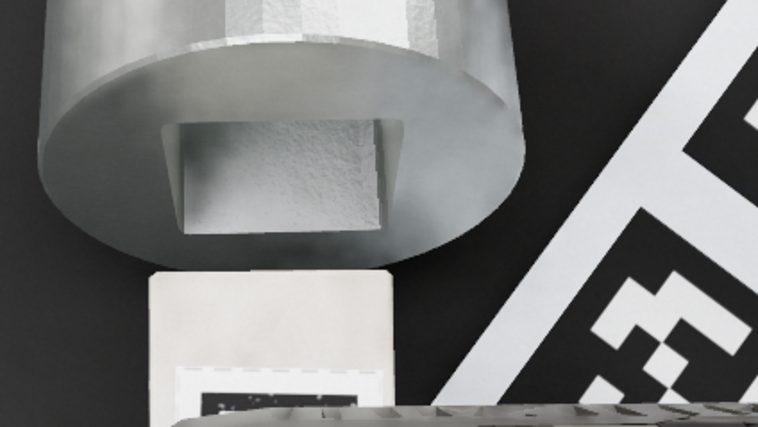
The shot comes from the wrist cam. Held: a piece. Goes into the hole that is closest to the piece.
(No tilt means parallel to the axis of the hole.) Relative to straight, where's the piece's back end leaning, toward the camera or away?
It's leaning away from the camera.

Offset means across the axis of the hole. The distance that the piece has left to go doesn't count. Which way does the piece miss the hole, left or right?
left

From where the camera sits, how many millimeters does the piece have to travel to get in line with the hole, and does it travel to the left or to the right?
2 mm, to the right

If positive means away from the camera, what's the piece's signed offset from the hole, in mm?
-6 mm
